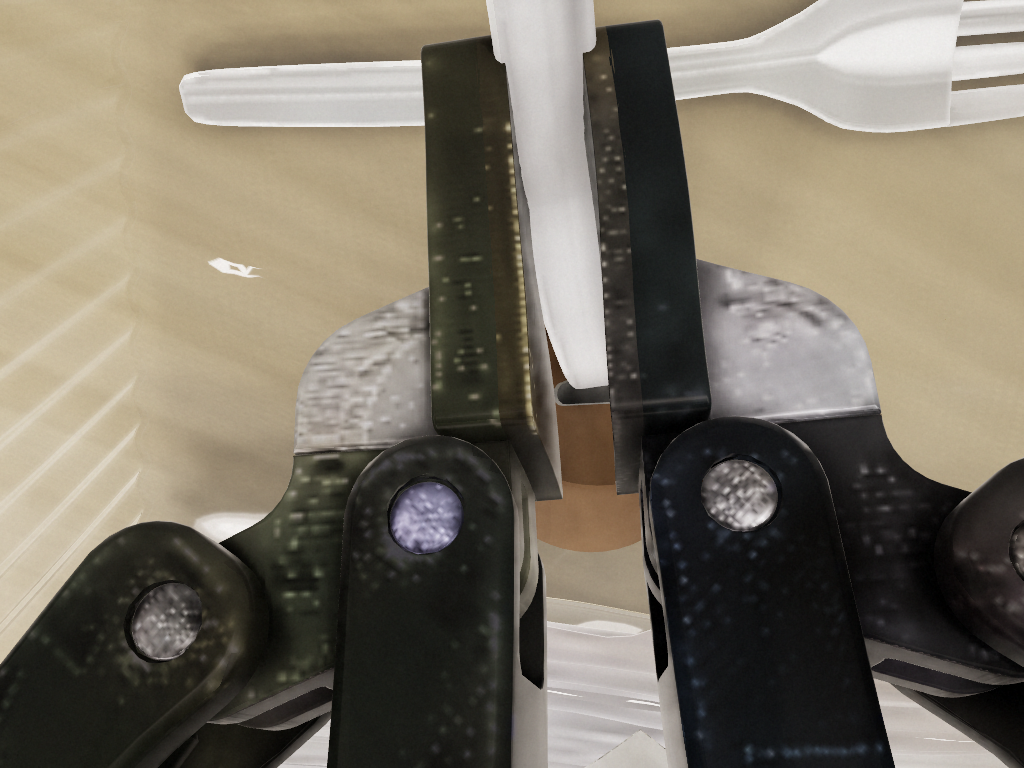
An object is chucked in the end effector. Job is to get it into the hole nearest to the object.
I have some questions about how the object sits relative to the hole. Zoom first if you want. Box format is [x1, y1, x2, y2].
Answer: [500, 240, 720, 460]
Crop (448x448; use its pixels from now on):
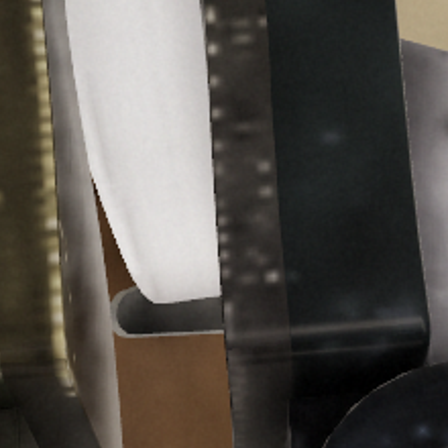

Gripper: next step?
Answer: Tilt the object's tail end 7 deg right and 11 deg to the far side, pivoting on its leading end. Then push it straight in.
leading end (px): (197, 292)
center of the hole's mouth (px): (191, 306)
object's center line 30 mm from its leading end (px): (154, 90)
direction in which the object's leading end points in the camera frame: [0.17, 0.42, 0.89]
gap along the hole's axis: 1 mm
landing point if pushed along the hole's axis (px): (196, 301)
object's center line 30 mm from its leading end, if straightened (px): (223, 17)
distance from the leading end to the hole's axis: 1 mm
